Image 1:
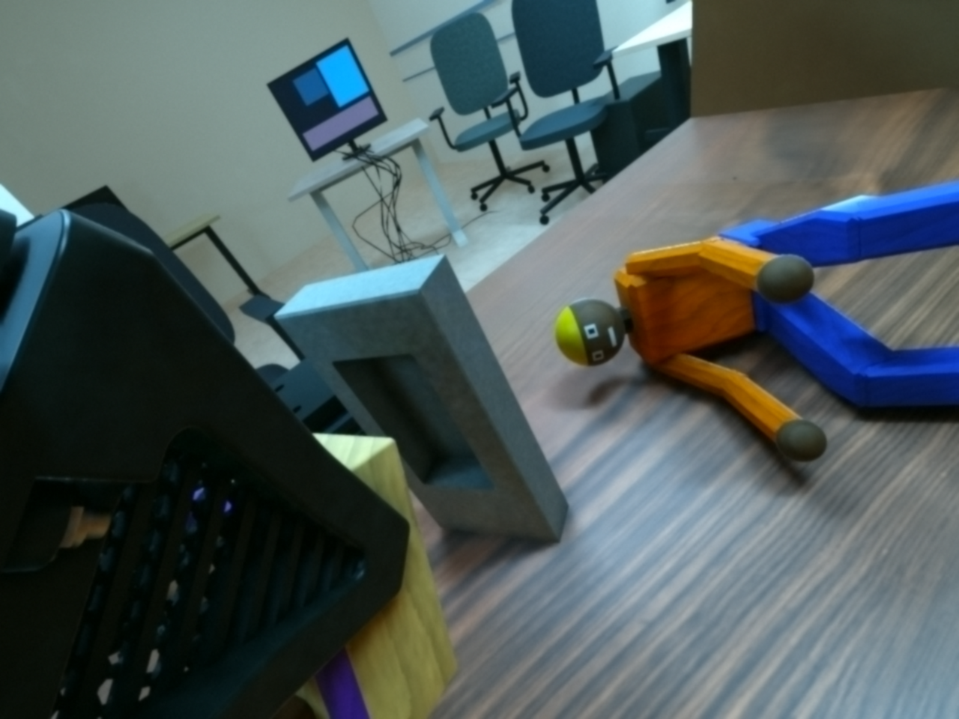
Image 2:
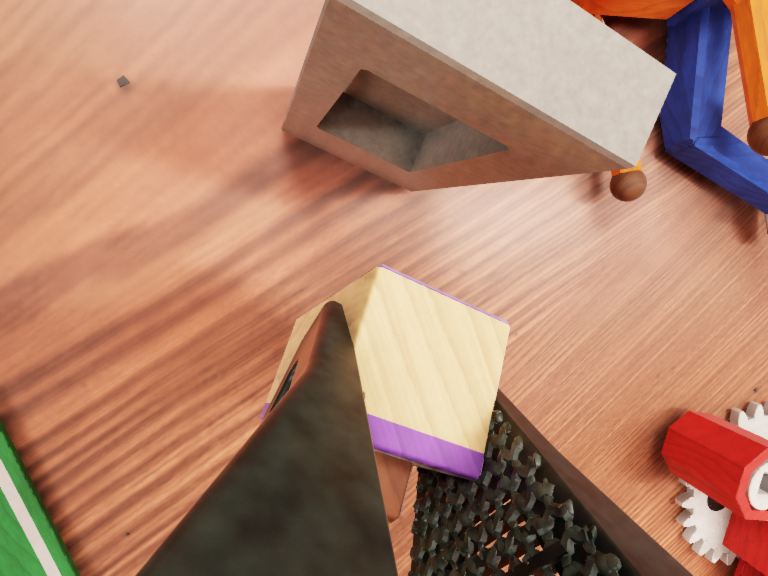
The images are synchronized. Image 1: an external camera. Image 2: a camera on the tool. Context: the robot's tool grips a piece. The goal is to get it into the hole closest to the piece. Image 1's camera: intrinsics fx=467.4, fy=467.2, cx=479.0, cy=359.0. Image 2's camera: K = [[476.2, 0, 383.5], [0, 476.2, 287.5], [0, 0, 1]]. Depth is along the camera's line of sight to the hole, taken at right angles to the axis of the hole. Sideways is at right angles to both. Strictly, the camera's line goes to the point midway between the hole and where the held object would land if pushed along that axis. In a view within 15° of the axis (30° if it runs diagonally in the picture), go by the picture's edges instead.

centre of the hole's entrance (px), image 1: (418, 429)
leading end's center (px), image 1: (381, 548)
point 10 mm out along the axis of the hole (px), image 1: (405, 453)
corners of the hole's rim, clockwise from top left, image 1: (330, 361), (412, 353), (497, 490), (423, 484)
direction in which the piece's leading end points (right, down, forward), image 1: [0.49, -0.32, 0.81]
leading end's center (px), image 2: (384, 318)
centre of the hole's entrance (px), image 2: (392, 135)
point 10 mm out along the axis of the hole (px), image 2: (377, 172)
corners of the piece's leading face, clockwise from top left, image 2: (296, 316), (379, 260), (514, 322), (387, 352)
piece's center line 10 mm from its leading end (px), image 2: (373, 356)
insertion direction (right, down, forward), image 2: [0.38, -0.92, -0.05]
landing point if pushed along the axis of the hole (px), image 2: (450, 158)
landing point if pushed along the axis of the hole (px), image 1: (447, 418)
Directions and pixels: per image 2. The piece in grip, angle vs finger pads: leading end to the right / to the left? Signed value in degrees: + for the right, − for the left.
0
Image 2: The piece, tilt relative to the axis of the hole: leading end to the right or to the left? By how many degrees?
4° left
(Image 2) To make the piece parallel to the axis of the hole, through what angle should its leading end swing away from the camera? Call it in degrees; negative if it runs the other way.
-23
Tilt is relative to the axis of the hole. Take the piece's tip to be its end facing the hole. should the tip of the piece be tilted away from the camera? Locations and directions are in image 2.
no
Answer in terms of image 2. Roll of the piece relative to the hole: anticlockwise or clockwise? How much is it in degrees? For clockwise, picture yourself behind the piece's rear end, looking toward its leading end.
0°
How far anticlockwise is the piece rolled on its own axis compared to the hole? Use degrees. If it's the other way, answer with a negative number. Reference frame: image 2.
0
